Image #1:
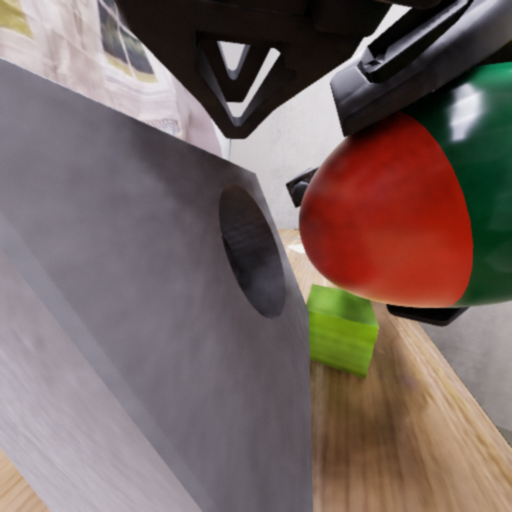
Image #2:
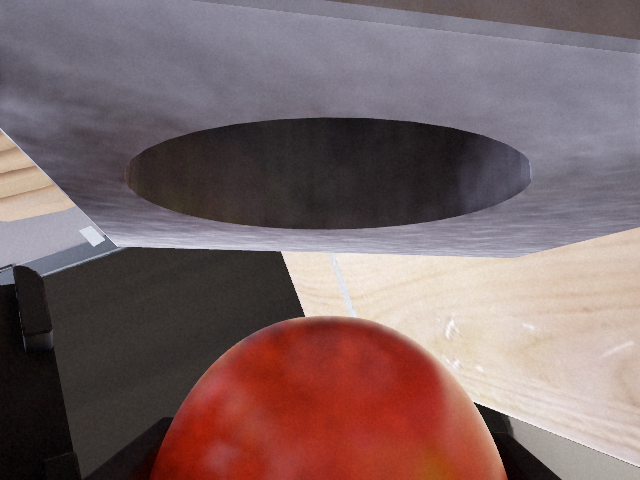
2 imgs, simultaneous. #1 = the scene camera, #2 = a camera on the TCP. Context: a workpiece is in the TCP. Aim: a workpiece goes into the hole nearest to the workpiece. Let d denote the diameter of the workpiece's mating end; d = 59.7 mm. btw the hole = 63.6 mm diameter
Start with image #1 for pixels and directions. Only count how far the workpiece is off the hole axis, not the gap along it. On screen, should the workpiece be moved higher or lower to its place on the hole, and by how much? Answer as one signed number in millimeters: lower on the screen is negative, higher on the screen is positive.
+4 mm
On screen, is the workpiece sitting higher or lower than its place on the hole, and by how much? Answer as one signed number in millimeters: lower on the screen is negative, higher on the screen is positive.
-4 mm
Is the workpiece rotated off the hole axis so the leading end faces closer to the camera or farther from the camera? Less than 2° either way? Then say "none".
none
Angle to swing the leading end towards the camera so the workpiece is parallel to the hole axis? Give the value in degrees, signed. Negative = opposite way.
-0.2
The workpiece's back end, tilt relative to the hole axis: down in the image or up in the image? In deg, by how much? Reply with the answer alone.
0.2° up
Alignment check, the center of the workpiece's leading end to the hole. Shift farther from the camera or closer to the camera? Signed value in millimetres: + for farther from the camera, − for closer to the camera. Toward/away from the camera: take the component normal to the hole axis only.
8
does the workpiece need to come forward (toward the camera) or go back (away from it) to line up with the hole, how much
back, 8 mm
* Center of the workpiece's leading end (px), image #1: x=302, y=244
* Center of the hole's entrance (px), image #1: x=261, y=249
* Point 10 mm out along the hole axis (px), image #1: x=280, y=242
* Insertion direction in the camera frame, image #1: [-0.88, 0.29, 0.37]
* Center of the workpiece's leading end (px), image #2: x=327, y=315
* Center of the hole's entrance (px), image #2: x=327, y=193
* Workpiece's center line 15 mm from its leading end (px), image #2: x=327, y=404
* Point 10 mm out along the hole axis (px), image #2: x=327, y=253
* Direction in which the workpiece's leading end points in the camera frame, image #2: [0.00, -0.98, 0.17]
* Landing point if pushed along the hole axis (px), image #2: x=327, y=205
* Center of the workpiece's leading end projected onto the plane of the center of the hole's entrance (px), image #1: x=258, y=258
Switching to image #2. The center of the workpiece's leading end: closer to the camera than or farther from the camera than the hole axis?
Farther
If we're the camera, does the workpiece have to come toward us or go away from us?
toward us
